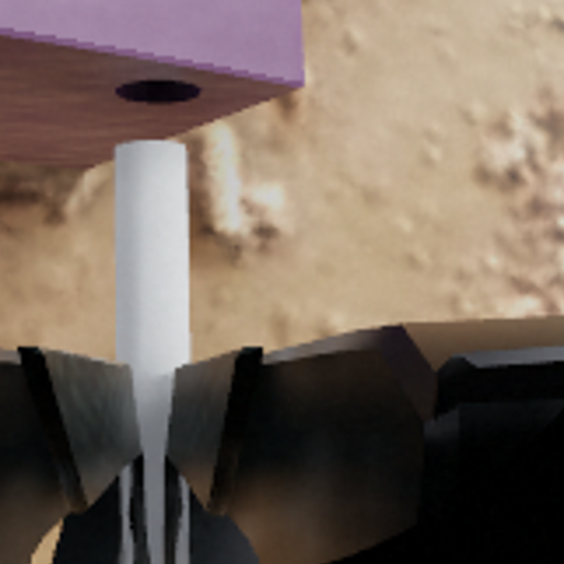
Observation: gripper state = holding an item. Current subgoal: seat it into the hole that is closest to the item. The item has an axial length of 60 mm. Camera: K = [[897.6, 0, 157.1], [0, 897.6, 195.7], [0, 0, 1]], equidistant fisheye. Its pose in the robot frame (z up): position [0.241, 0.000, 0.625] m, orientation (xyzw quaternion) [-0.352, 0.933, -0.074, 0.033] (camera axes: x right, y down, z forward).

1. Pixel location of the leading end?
(150, 148)

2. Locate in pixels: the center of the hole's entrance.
(158, 92)

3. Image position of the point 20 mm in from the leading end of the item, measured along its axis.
(152, 333)

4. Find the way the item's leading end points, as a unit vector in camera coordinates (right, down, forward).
[-0.01, -0.98, 0.17]

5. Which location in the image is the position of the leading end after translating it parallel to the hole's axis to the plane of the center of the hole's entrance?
(150, 99)

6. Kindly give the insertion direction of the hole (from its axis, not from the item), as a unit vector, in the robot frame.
[0.66, -0.75, 0.00]

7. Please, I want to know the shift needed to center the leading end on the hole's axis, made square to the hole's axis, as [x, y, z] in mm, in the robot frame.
[-0.7, -0.6, 3.1]

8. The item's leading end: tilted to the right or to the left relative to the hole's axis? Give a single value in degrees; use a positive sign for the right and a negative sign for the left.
-0.9

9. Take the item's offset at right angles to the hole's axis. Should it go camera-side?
Yes.

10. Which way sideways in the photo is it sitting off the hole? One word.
left

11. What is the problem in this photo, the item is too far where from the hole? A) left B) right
A

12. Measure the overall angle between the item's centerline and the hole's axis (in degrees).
1.1
